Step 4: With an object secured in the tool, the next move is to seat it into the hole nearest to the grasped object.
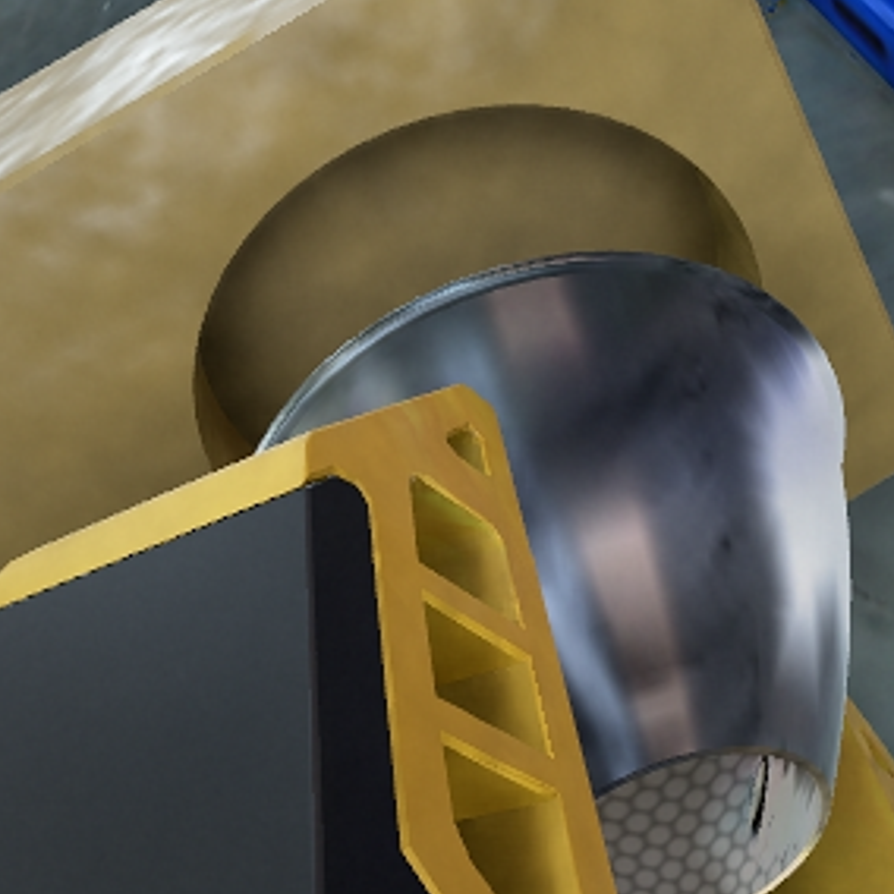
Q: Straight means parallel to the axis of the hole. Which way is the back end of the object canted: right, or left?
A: It's canted left.
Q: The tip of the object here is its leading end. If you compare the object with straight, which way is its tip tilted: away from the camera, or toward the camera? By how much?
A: Toward the camera, 3 degrees
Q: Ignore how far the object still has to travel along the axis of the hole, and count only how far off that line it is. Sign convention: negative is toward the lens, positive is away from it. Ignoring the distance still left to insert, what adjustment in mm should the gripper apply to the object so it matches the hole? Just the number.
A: -8.4
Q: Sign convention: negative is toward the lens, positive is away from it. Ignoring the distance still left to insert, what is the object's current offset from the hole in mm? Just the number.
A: 8.4
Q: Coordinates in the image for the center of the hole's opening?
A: (499, 376)
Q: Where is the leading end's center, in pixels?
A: (559, 511)
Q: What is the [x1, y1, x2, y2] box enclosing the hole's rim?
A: [193, 104, 763, 593]
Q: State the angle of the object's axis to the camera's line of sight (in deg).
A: 47 degrees
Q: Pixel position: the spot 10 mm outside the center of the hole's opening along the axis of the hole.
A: (516, 419)
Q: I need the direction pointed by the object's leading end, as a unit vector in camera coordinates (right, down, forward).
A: [-0.29, -0.54, 0.79]
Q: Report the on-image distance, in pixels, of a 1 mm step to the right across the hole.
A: 7.6
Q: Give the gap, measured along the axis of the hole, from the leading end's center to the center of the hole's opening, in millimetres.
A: 19.5 mm
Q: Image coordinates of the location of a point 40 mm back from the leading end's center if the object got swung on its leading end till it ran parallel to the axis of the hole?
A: (667, 784)
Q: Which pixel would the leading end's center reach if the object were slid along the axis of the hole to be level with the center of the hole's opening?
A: (523, 419)
